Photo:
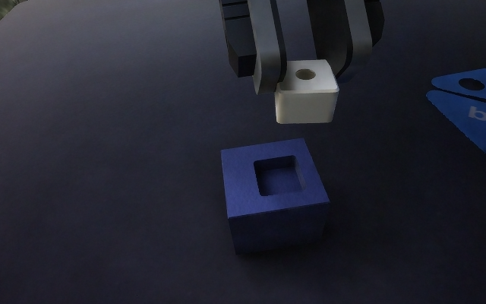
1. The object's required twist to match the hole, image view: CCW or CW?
CCW

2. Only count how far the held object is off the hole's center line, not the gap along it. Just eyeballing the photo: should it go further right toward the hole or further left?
It should go further left.

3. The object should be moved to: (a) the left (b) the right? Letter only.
a

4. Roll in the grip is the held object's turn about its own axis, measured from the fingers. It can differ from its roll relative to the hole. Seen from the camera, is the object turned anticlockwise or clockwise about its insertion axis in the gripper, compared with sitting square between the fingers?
Clockwise

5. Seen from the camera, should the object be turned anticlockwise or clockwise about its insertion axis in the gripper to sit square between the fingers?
Anticlockwise

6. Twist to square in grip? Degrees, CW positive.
-9°

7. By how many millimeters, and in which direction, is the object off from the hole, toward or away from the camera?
6.2 mm away from the camera

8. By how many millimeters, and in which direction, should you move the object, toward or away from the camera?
6.2 mm toward the camera
